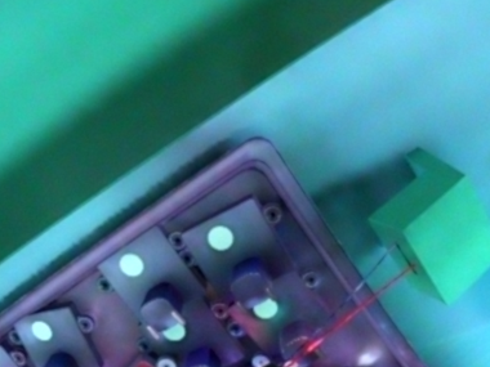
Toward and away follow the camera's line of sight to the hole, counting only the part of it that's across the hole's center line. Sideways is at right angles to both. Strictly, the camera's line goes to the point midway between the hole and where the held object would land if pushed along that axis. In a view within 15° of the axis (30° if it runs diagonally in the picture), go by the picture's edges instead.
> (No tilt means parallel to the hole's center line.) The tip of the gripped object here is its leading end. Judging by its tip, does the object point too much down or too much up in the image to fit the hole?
up

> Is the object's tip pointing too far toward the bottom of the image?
No

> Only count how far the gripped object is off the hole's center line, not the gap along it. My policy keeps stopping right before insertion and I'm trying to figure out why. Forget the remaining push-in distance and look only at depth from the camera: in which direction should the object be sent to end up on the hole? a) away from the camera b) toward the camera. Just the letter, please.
a

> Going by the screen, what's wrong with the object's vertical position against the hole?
It's high
